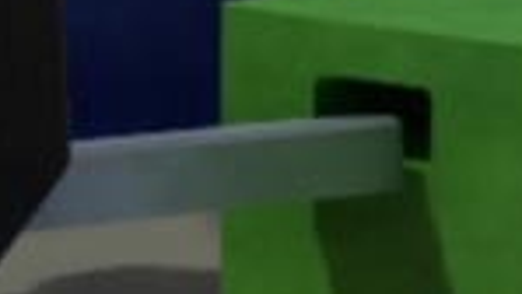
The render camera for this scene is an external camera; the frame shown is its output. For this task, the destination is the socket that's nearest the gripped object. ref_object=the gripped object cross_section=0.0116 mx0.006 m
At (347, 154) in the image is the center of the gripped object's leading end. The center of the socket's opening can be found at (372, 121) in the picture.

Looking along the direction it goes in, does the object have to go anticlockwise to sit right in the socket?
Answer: No

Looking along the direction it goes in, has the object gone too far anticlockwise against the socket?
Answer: Yes

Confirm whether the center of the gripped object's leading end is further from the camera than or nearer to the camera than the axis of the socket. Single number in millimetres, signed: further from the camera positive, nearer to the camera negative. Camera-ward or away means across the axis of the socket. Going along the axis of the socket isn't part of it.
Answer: 2.3

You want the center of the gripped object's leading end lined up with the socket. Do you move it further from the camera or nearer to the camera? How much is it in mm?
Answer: 2.3 mm nearer

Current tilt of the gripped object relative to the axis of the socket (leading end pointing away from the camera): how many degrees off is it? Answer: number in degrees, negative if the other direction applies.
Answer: 1

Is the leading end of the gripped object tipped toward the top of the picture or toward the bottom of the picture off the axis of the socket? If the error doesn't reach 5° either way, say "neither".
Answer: neither

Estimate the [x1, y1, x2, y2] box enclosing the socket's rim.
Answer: [313, 72, 432, 171]

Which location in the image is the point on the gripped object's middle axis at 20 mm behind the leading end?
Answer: (186, 171)

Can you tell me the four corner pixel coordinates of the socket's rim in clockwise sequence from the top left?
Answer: (313, 72), (432, 89), (431, 171), (313, 154)

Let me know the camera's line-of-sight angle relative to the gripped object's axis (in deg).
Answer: 40

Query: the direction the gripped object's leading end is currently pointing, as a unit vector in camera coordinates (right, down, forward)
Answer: [0.64, -0.08, 0.76]

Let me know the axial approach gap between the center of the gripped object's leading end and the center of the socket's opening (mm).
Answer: 1.2

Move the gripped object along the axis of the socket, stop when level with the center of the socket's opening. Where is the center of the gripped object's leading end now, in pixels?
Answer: (356, 152)

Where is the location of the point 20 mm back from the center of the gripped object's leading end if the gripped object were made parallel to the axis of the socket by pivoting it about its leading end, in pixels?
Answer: (186, 187)

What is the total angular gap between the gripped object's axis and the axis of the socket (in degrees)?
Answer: 4
